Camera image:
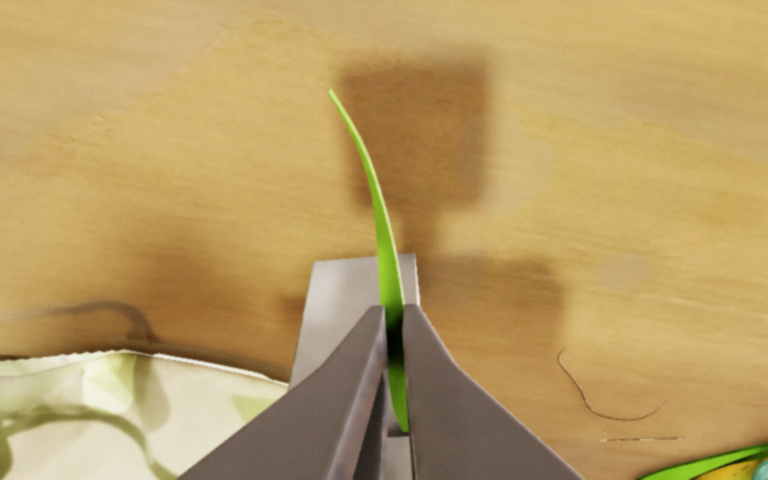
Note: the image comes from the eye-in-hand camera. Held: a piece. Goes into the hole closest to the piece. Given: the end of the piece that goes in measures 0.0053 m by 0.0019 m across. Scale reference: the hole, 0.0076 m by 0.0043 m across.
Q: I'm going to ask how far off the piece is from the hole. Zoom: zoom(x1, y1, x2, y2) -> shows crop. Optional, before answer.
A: zoom(340, 310, 480, 450)
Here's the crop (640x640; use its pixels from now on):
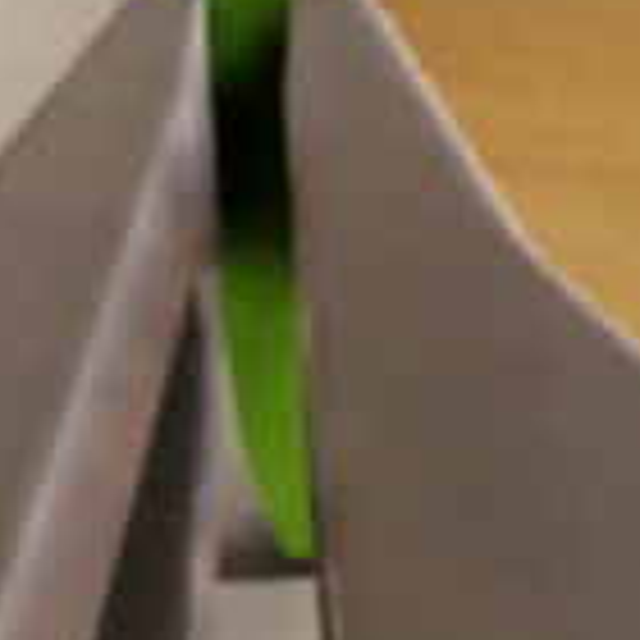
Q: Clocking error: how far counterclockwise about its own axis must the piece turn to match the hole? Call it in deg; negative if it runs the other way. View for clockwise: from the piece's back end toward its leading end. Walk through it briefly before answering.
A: Across its leading end, its midline runs from (282, 541) to (330, 544)
Matched to the hole, that would run from (281, 544) to (331, 541)
So it's rolled about 10° clockwise
So: 10
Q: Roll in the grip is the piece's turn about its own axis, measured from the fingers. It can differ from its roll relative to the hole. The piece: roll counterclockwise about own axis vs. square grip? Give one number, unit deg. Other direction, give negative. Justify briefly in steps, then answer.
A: Across its leading end, its midline runs from (282, 541) to (330, 544)
Square in the fingers, that would run from (281, 544) to (331, 541)
So it's rolled about 9° clockwise
So: -9
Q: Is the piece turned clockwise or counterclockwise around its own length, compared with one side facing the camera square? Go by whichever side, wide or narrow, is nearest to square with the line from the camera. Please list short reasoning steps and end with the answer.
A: Across its leading end, its midline runs from (282, 541) to (330, 544)
Square to the camera, that would run from (281, 546) to (331, 539)
So it's rolled about 15° clockwise
So: Clockwise
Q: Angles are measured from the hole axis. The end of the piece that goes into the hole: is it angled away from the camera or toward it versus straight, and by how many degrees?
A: Toward the camera, 11°
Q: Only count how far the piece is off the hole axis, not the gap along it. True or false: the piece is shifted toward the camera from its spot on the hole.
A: True
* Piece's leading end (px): (306, 543)
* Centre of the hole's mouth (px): (257, 546)
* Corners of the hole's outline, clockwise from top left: (190, 516), (325, 508), (327, 576), (188, 584)
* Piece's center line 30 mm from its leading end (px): (242, 80)
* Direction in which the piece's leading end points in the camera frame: [0.12, 0.90, 0.42]
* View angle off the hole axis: 35°
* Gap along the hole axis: 2.5 mm
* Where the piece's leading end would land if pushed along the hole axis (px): (310, 570)
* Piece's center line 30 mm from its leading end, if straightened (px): (246, 157)
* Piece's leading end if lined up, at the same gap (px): (253, 518)
